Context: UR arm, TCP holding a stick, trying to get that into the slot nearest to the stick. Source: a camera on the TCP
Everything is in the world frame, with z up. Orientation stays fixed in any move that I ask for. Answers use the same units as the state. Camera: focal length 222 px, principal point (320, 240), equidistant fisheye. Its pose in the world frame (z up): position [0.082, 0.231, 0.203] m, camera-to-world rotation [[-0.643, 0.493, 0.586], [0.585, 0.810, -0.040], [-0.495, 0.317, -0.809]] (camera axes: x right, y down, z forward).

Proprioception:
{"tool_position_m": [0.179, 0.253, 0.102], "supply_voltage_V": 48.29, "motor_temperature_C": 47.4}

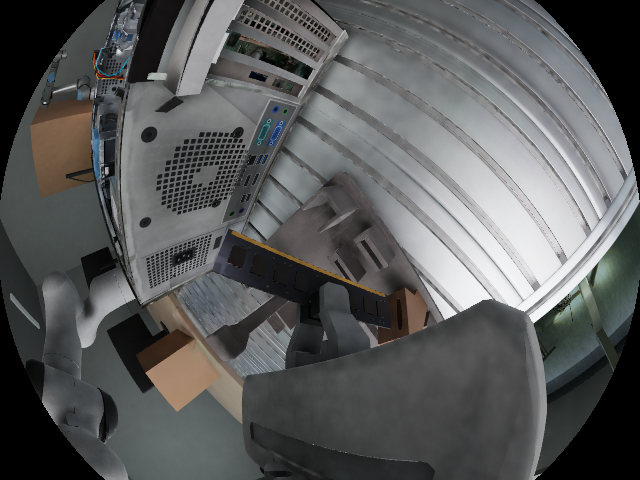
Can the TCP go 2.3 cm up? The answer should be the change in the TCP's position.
[0.000, 0.000, 0.023]

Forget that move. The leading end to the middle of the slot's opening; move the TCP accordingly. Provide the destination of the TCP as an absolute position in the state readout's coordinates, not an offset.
[0.178, 0.264, 0.091]

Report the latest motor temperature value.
47.4 C
